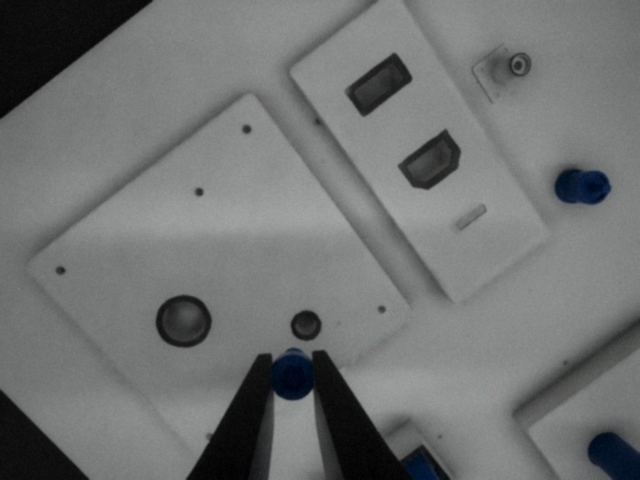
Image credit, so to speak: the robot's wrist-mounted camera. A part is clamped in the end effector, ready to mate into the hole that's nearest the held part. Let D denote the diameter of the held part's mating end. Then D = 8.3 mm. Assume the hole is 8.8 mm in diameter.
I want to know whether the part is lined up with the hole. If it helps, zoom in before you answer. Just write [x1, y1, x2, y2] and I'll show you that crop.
[210, 270, 380, 440]
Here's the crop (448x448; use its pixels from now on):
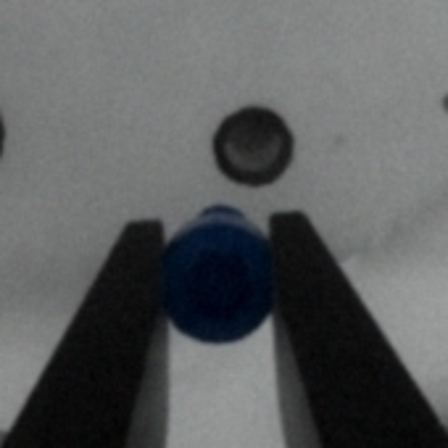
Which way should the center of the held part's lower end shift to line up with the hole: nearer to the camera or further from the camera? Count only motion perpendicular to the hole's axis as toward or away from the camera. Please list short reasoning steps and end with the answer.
Leading end at [220, 235], hole at [253, 147]
Gap along the axis ≈ 28.2 mm
Pushed straight in, it lands at [216, 159]
Its miss has a component of 8.6 px further from the camera
Scale that way ≈ 6.12 px/mm
Offset = 8.6 / 6.12 = 1.4 mm
Answer: nearer
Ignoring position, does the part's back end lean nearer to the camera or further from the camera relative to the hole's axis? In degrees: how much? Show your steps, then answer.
If it were straight, the part would be seen about 24° from end-on
It's seen about 10° from end-on
Its back end leans 24 - 10 = 14° nearer to the camera, so its leading end points further from the camera
Answer: 14° nearer
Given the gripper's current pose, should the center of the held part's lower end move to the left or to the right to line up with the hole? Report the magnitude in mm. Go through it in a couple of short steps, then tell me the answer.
Leading end at [220, 235], hole at [253, 147]
Gap along the axis ≈ 28.2 mm
Pushed straight in, it lands at [216, 159]
Its miss has a component of 38.3 px to the left
Scale that way ≈ 6.42 px/mm
Offset = 38.3 / 6.42 = 6.0 mm
Answer: 6.0 mm right
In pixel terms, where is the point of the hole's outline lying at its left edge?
[225, 150]
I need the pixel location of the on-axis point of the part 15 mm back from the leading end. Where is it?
[219, 258]
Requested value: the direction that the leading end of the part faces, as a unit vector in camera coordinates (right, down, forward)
[-0.06, 0.09, 0.99]
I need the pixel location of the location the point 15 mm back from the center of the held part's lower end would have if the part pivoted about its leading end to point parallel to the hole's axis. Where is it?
[222, 288]
